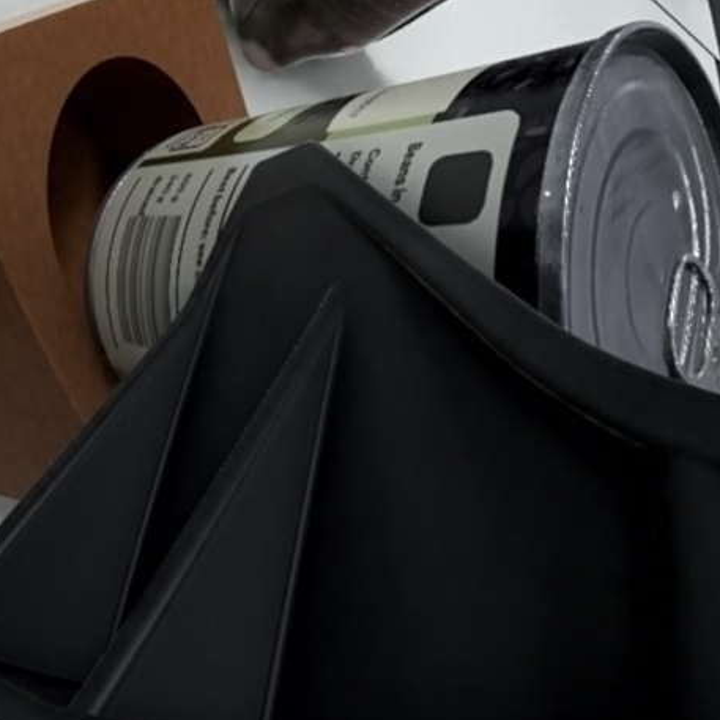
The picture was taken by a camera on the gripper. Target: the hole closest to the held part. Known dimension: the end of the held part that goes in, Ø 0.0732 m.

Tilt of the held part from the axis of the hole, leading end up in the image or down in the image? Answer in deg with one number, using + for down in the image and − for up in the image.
-3
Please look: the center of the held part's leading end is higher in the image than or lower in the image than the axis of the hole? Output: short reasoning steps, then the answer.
Leading end at (225, 283), hole at (151, 208)
Gap along the axis ≈ 17.3 mm
Pushed straight in, it lands at (163, 286)
Its miss has a component of 79.1 px down in the image
Scale that way ≈ 4.13 px/mm
Offset = 79.1 / 4.13 = 19.2 mm
Answer: lower
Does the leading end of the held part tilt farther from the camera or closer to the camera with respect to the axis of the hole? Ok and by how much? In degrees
25 degrees farther
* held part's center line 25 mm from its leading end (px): (295, 288)
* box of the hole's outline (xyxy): [46, 56, 228, 361]
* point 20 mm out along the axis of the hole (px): (222, 200)
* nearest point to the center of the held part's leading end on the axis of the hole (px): (212, 201)
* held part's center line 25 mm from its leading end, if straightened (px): (324, 275)
